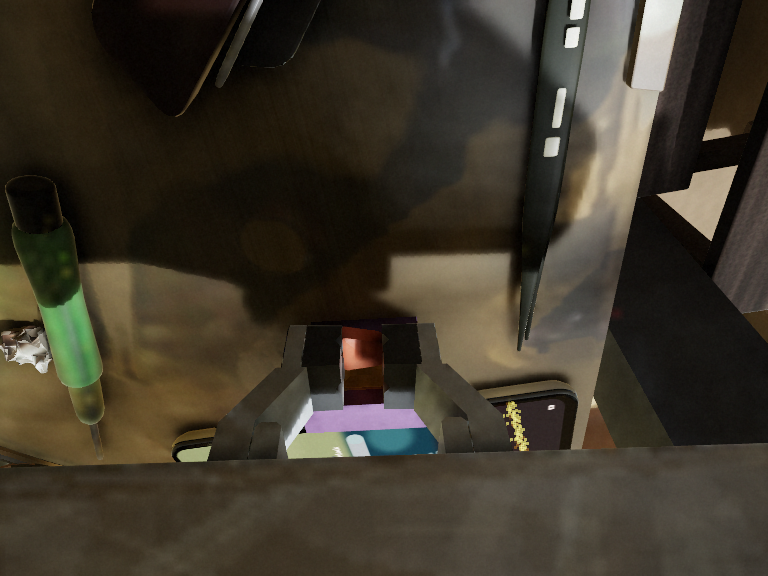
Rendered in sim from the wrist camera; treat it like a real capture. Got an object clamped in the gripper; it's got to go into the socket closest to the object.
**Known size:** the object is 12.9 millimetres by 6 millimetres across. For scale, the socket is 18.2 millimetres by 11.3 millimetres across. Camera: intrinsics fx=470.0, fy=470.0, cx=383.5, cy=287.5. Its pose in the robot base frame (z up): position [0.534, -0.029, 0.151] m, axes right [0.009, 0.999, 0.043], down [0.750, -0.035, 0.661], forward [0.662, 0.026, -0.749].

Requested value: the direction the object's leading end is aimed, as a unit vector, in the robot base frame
[1.00, 0.05, 0.01]
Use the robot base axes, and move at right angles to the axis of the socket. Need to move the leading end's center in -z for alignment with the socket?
no
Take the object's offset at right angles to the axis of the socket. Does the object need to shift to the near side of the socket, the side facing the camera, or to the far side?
near
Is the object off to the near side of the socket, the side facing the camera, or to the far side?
far
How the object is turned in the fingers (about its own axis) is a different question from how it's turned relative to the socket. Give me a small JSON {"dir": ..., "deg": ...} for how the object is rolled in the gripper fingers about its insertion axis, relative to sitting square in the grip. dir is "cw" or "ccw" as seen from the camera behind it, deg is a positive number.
{"dir": "ccw", "deg": 6}
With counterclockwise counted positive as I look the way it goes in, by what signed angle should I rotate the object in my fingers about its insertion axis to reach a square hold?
-6°
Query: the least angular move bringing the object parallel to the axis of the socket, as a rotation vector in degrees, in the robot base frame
[0, 1, -1]
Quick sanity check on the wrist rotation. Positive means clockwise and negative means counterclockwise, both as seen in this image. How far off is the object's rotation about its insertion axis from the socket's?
-7°
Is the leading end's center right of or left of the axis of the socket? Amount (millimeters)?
1.8 mm left
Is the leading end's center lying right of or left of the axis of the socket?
left
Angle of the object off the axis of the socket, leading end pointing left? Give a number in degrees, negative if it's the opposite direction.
-1
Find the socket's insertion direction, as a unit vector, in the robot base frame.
[1.00, 0.04, 0.00]
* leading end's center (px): [363, 362]
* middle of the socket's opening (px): [370, 371]
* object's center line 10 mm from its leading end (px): [360, 339]
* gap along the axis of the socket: 2.3 mm
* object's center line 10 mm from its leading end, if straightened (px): [360, 339]
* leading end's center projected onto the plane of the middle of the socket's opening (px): [364, 367]
